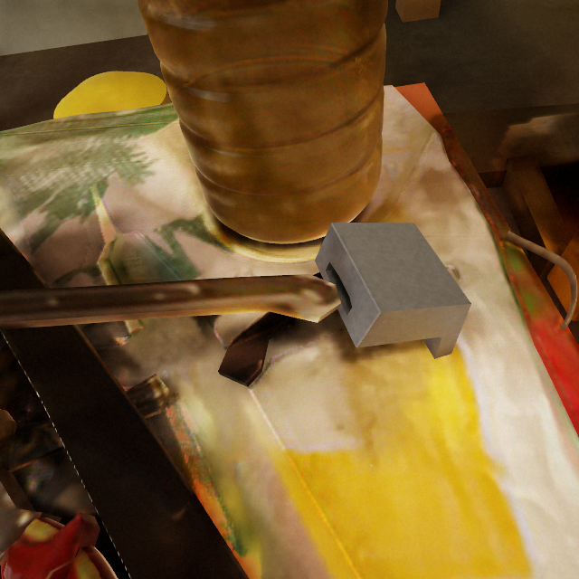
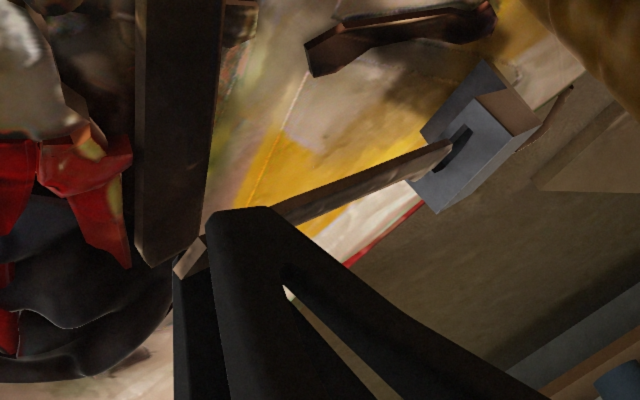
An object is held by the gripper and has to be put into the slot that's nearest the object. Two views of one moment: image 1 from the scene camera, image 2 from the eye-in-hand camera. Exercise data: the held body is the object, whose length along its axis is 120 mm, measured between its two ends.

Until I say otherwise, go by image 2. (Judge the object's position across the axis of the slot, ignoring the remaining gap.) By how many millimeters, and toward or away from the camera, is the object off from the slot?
2.8 mm away from the camera.
